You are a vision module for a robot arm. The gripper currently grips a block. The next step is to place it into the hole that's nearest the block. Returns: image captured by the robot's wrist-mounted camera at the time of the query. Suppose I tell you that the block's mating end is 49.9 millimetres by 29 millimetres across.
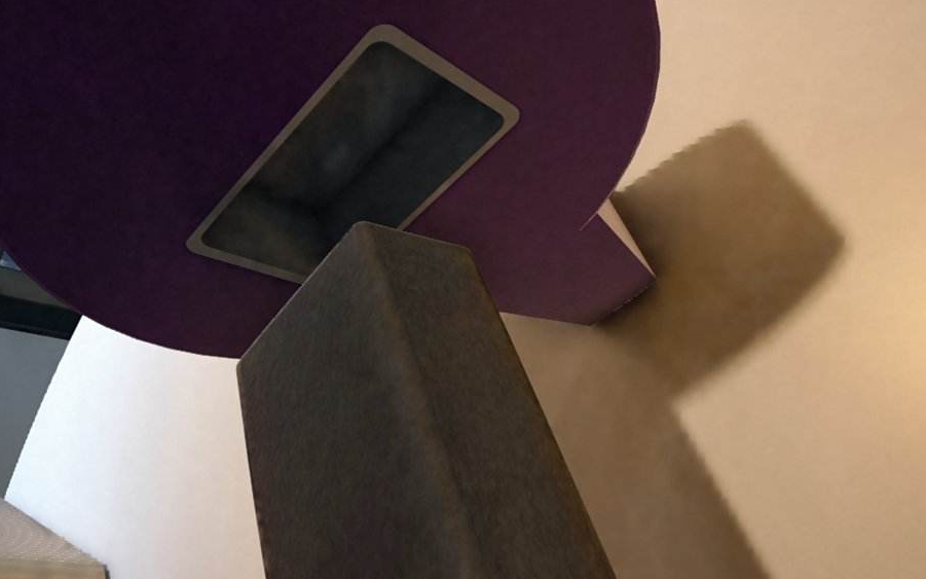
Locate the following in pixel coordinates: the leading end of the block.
[346, 304]
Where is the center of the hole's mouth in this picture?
[351, 182]
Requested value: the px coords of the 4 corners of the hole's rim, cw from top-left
[374, 30], [510, 120], [335, 286], [195, 242]
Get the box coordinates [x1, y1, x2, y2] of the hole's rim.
[195, 30, 510, 286]
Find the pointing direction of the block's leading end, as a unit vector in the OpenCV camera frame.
[-0.29, -0.76, 0.58]
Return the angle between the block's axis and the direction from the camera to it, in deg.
55
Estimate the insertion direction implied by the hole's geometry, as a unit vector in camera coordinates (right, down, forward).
[-0.27, -0.76, 0.59]
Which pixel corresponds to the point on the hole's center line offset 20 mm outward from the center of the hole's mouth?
[374, 260]
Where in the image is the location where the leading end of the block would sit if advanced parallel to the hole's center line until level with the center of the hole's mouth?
[334, 254]
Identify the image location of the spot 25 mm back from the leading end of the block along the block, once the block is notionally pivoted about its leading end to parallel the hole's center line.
[373, 413]
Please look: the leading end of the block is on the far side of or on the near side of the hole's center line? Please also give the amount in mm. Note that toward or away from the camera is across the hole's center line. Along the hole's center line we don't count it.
20.3 mm to the far side
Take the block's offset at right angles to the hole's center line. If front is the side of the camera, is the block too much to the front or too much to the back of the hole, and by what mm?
Too much to the back, 20.3 mm.
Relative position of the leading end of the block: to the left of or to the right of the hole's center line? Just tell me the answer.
Left
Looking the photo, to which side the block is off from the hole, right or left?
Left
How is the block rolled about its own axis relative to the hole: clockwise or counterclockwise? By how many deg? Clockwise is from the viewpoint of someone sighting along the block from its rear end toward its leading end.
6° counterclockwise
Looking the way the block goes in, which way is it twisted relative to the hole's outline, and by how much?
Counterclockwise, 6°
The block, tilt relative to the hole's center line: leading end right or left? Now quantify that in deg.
1° left
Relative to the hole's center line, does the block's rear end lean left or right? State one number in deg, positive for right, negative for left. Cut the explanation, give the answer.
1
